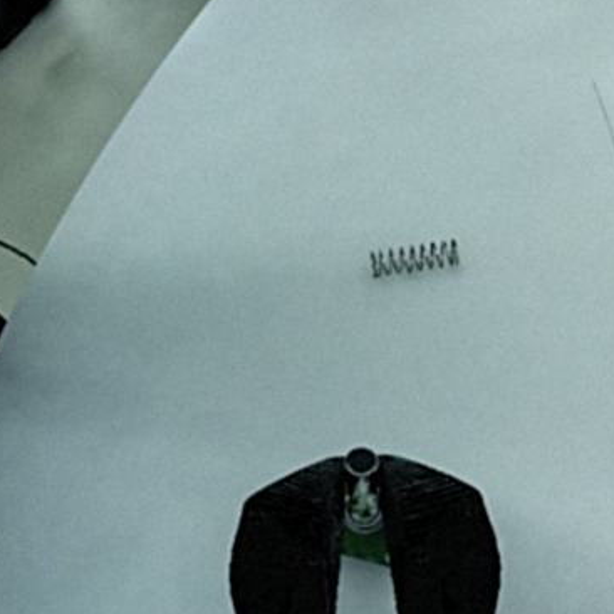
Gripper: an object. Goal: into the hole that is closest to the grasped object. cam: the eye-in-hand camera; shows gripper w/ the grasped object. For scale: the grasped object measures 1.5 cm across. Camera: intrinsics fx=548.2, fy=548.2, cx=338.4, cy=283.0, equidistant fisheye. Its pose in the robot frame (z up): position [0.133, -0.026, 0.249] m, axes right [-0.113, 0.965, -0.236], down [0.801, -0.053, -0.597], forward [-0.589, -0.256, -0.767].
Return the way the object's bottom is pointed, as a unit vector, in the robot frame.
[0.06, -0.18, -0.98]
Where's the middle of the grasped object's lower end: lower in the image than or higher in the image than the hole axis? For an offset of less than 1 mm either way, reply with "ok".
Lower
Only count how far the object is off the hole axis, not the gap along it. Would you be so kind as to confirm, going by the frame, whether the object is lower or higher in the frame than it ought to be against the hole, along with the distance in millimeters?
Lower, 3.1 mm
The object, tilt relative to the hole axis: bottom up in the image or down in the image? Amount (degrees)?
2 degrees down
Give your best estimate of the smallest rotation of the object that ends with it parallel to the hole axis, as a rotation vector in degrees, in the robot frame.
[10, 3, 0]
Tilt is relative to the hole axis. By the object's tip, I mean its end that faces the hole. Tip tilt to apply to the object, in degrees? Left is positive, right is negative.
-11°
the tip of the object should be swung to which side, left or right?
right
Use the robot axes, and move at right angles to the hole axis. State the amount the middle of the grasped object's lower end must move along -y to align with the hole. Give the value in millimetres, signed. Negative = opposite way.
+0.9
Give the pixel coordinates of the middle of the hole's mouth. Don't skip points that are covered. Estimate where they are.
(365, 509)
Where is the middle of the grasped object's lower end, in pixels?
(363, 511)
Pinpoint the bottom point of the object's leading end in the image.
(363, 529)
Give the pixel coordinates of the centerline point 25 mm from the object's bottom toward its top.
(362, 493)
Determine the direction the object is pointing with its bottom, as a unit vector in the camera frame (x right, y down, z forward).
[0.05, 0.64, 0.77]
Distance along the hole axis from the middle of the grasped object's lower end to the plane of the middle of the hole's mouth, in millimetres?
7.8 mm
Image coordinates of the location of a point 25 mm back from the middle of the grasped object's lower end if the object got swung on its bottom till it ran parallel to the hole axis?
(350, 496)
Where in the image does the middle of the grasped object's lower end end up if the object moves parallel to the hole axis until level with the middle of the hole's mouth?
(367, 516)
